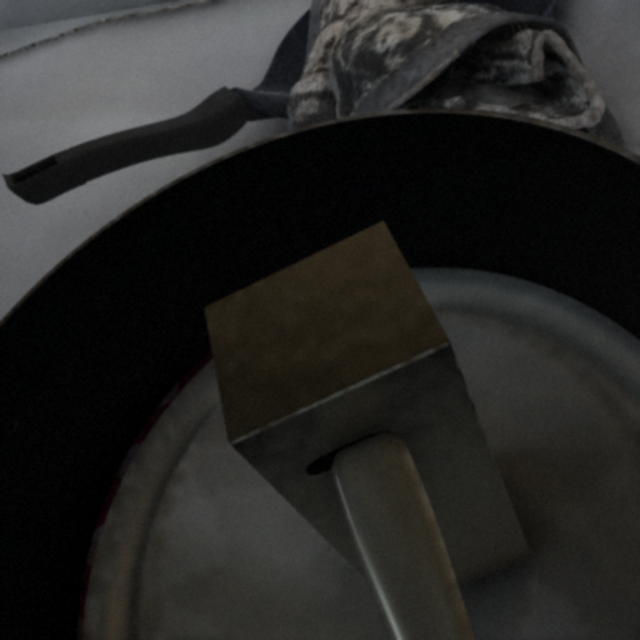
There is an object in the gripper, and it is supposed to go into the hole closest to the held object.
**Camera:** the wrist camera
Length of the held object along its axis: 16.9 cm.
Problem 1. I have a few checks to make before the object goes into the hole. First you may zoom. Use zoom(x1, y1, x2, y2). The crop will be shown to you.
zoom(220, 270, 590, 640)
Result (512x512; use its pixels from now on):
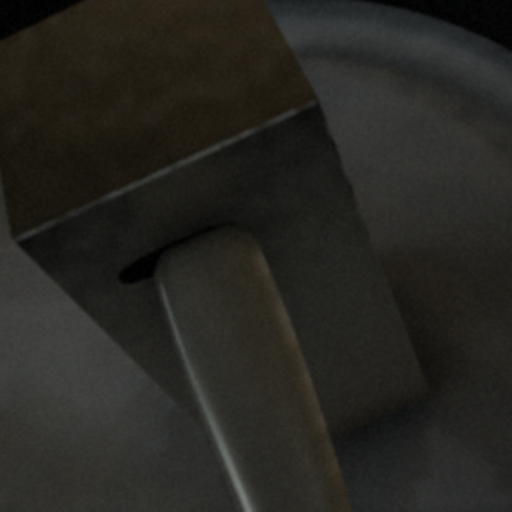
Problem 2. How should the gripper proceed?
Swing the object's back end 8 deg toward the camera, pivoting on its leading end. Shift the object 3 mm left and 5 mm away from the camera. Then slide it straight in.
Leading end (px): (196, 239)
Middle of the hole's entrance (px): (177, 252)
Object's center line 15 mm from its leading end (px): (235, 346)
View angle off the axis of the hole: 58 deg
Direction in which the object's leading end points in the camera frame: [-0.28, -0.76, 0.59]
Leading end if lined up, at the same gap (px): (181, 264)
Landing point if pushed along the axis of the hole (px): (192, 227)
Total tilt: 8 deg
